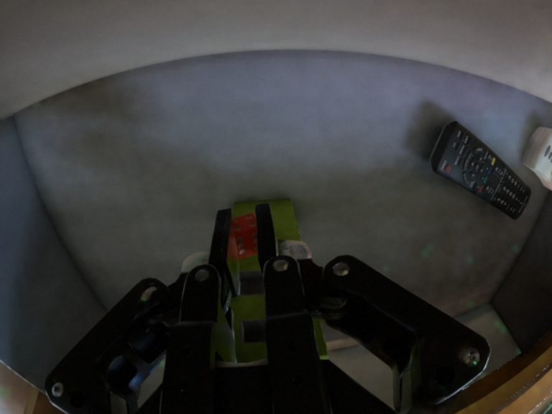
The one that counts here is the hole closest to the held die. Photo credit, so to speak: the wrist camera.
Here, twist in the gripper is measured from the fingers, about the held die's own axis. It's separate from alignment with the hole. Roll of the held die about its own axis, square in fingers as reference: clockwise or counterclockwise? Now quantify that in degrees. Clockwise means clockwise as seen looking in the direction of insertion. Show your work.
Across its leading end, its midline runs from (233, 251) to (261, 243)
Square in the fingers, that would run from (233, 249) to (262, 245)
So it's rolled about 15° counterclockwise
Answer: 15 degrees counterclockwise

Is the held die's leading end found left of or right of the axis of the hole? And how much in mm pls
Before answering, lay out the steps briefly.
Leading end at (247, 247), hole at (253, 282)
Gap along the axis ≈ 26.8 mm
Pushed straight in, it lands at (252, 282)
Its miss has a component of 0.7 px left
Scale that way ≈ 1.76 px/mm
Offset = 0.7 / 1.76 = 0.4 mm
Answer: 0.4 mm left

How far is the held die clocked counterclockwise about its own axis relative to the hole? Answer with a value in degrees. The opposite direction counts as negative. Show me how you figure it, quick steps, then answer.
Across its leading end, its midline runs from (233, 251) to (261, 243)
Matched to the hole, that would run from (233, 249) to (262, 245)
So it's rolled about 16° counterclockwise
Answer: +16

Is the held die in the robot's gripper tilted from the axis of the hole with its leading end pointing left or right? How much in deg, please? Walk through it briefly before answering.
Leading end at (247, 247)
10 mm back along its center line: (244, 231)
If it were straight, that would be at (245, 231)
The difference has a component of 1.3 px left
At about 2.1 px/mm, that's 1.3 / 2.1 = 0.6 mm
Its rear end leans asin(0.6 / 10) = 3° that way, so its leading end points right
Answer: 3 degrees right
